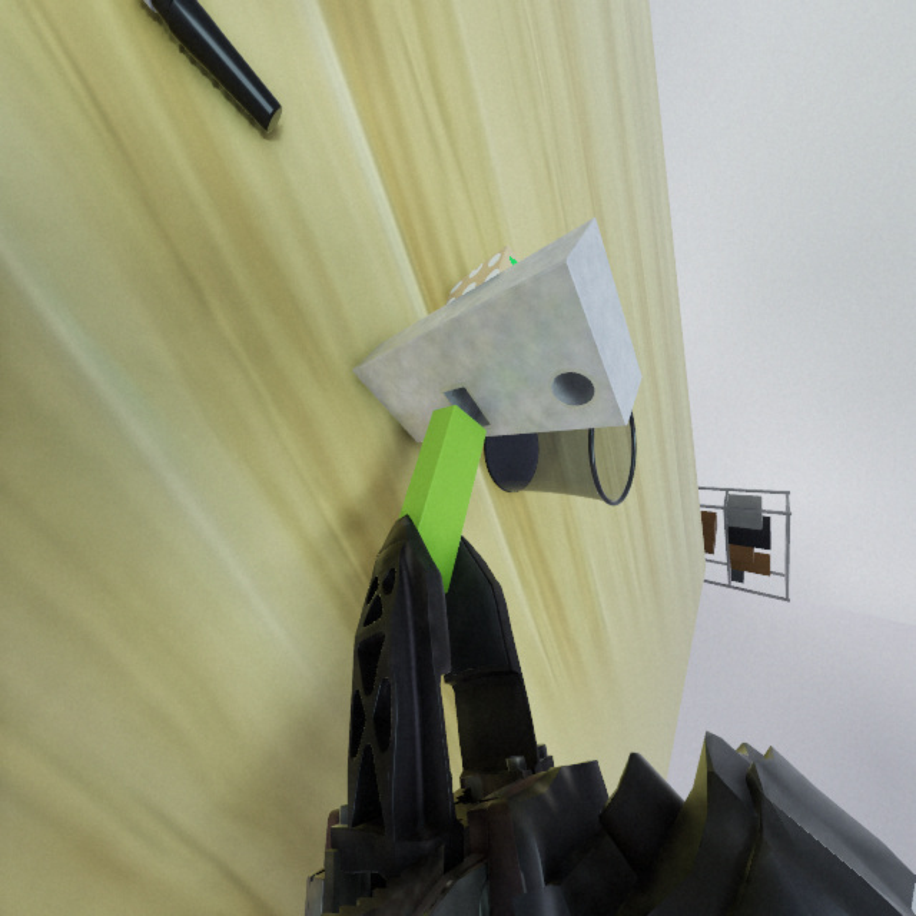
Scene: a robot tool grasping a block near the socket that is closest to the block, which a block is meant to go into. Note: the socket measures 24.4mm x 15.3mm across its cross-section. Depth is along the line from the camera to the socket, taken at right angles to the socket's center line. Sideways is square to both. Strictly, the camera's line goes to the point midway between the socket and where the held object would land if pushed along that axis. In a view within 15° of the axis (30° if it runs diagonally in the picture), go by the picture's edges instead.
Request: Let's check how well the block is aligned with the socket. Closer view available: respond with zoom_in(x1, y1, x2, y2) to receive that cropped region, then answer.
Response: zoom_in(270, 320, 560, 610)
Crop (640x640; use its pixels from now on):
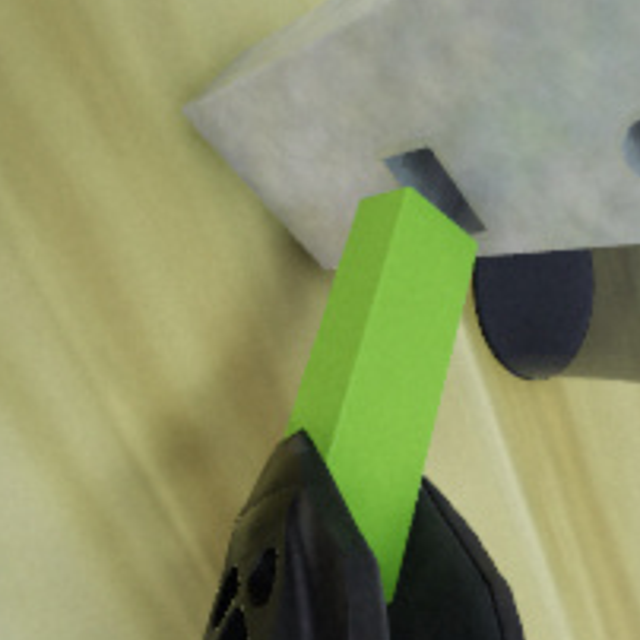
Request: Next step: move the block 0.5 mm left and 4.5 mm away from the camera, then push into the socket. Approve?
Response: No. Tilt the block's rear end 16.5 degrees left and 4.6 degrees towards the camera, pivoting on its leading end. Then make that move, and slide it straight in.
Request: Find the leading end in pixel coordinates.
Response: [420, 220]
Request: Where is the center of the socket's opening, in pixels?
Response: [434, 195]
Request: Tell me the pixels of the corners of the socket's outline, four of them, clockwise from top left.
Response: [381, 158], [429, 146], [487, 231], [439, 236]
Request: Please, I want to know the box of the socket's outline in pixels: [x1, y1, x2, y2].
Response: [381, 146, 487, 236]
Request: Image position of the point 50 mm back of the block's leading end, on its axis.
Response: [355, 454]
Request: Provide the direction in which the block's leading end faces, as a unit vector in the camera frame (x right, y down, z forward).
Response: [0.24, -0.91, 0.35]
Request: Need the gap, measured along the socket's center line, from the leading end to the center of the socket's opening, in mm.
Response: 10.5 mm
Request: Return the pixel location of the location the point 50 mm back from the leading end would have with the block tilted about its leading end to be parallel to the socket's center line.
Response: [286, 418]
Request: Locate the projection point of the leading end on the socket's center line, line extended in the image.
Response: [412, 228]
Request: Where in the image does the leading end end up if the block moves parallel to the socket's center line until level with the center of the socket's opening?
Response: [443, 186]
